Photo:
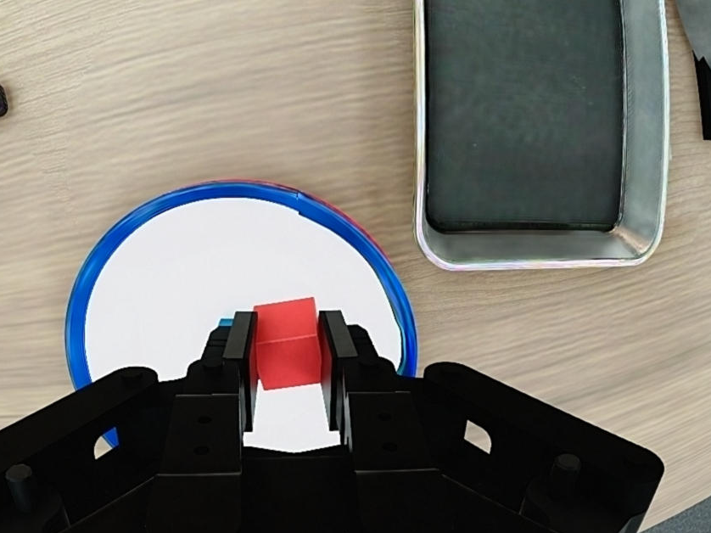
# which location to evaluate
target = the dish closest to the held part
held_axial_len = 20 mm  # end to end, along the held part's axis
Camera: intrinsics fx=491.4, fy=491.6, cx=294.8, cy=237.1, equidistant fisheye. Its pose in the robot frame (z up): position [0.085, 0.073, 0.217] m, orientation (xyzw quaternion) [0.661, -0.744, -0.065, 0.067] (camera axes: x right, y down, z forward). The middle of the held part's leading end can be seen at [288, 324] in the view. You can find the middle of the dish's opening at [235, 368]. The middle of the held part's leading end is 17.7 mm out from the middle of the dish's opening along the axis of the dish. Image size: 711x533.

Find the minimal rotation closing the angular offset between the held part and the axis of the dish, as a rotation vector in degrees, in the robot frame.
[2, 16, 0]
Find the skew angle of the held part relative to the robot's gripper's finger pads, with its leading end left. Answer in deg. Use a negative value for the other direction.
-1
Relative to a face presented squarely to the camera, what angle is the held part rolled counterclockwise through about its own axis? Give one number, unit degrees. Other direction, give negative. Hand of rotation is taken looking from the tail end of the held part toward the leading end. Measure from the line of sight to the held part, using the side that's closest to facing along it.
10
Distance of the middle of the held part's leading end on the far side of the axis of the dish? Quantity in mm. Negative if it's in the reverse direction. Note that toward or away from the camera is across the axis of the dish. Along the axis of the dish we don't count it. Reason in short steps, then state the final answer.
Leading end at [288, 324], dish at [235, 368]
Gap along the axis ≈ 17.7 mm
Pushed straight in, it lands at [288, 307]
Its miss has a component of 67.0 px closer to the camera
Scale that way ≈ 2.42 px/mm
Offset = 67.0 / 2.42 = 27.7 mm
So: -27.7
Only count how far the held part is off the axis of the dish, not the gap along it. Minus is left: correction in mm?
-16.9 mm
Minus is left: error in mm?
16.9 mm
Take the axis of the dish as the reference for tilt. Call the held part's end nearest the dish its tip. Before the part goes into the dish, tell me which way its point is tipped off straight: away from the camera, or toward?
Toward
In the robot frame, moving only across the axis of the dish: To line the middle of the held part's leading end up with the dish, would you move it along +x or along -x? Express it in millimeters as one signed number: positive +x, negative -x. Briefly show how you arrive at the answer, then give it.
Move right ≈ -16.9 mm, along [-0.26, -0.97, 0.00]
Move farther from the camera ≈ 27.7 mm, along [-0.97, 0.26, 0.00]
x: -16.9 × -0.26 + 27.7 × -0.97 = -22.5 mm
So: -22.5
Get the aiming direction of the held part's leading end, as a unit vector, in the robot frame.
[0.28, -0.03, -0.96]
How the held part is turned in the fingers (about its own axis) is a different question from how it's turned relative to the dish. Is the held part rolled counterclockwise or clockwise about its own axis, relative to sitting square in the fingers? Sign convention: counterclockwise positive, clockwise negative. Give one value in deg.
10
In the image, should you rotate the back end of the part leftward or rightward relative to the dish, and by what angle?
Leftward, 2°
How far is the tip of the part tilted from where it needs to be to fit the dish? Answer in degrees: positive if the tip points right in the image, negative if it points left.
-2°
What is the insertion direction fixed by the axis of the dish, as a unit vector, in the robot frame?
[0.00, 0.00, -1.00]
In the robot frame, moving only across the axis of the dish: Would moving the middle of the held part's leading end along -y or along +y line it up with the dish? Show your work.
Move right ≈ -16.9 mm, along [-0.26, -0.97, 0.00]
Move farther from the camera ≈ 27.7 mm, along [-0.97, 0.26, 0.00]
y: -16.9 × -0.97 + 27.7 × 0.26 = 23.6 mm
So: +y
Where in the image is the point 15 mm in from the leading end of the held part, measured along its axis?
[289, 353]
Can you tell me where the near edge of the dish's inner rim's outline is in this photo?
[257, 189]
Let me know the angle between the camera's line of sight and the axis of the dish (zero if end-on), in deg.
27
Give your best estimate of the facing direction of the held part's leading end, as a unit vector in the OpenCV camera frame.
[-0.02, -0.45, 0.89]
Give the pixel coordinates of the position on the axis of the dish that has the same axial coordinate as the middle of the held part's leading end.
[231, 389]
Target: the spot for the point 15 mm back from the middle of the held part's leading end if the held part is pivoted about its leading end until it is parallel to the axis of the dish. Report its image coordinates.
[289, 341]
